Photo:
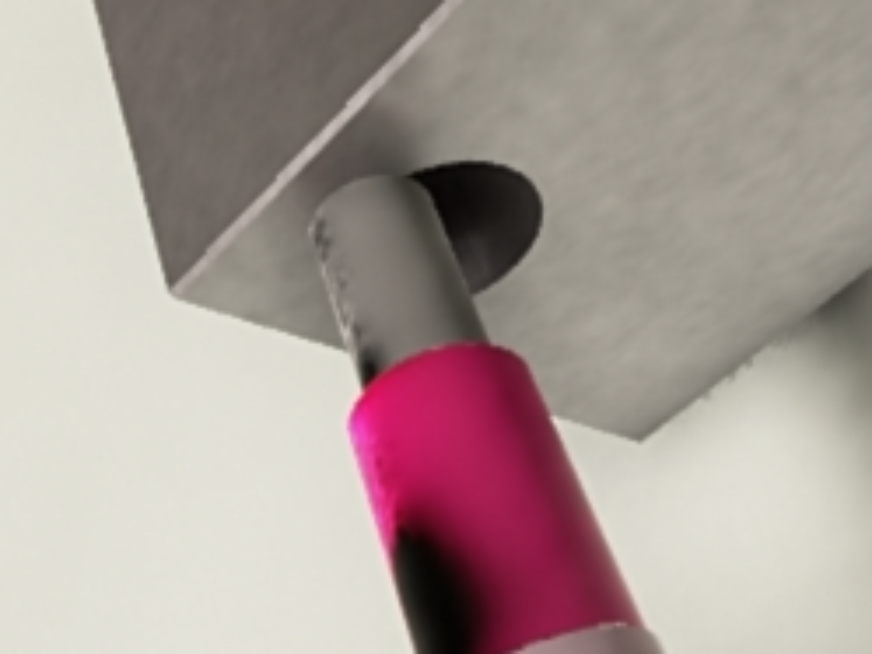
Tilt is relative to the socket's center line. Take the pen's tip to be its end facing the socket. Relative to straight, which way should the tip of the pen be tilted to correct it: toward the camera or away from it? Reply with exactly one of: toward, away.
toward
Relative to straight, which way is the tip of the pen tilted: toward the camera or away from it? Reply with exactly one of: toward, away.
away
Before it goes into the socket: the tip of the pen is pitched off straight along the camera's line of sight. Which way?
Away from the lens
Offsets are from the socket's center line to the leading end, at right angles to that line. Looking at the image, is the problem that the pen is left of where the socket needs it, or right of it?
It's left of it.
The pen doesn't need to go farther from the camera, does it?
Yes, it does.
